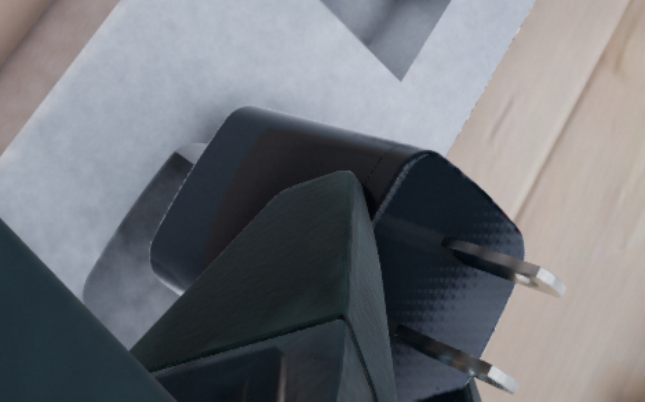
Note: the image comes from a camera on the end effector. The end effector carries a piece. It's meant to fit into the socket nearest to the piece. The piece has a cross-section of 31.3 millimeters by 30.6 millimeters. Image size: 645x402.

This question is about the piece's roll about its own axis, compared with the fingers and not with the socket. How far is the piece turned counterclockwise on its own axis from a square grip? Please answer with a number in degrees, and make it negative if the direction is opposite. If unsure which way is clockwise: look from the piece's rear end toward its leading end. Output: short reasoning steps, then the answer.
Across its leading end, its midline runs from (202, 310) to (303, 139)
Square in the fingers, that would run from (187, 297) to (315, 154)
So it's rolled about 14° counterclockwise
So: 14
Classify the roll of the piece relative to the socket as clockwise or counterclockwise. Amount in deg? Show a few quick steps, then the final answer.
Across its leading end, its midline runs from (202, 310) to (303, 139)
Matched to the socket, that would run from (197, 306) to (308, 144)
So it's rolled about 5° counterclockwise
So: 5° counterclockwise
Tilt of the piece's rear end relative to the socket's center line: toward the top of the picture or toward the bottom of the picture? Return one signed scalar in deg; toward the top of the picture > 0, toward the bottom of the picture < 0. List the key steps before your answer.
Leading end at (254, 223)
50 mm back along its center line: (505, 322)
If it were straight, that would be at (476, 263)
The difference has a component of 50.3 px toward the bottom of the picture
At about 8.64 px/mm, that's 50.3 / 8.64 = 5.8 mm
Its rear end leans asin(5.8 / 50) = 7° that way, so its leading end points toward the top of the picture
So: -7
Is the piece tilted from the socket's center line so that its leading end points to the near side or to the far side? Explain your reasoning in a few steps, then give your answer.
If it were straight, the piece would be seen about 31° from end-on
It's seen about 40° from end-on
Its rear end leans 40 - 31 = 9° to the far side, so its leading end points to the near side
So: Near side
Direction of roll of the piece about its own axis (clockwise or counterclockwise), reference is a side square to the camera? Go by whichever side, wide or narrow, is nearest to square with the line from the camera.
Clockwise
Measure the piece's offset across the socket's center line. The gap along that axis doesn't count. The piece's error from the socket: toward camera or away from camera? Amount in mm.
Away from camera, 2.4 mm.
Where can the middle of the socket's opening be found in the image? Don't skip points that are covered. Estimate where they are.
(209, 272)
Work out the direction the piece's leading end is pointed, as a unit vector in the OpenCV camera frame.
[-0.67, -0.17, 0.72]
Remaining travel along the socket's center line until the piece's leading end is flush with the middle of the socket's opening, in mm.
5.8 mm
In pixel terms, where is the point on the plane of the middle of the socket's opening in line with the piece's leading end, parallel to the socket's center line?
(235, 219)
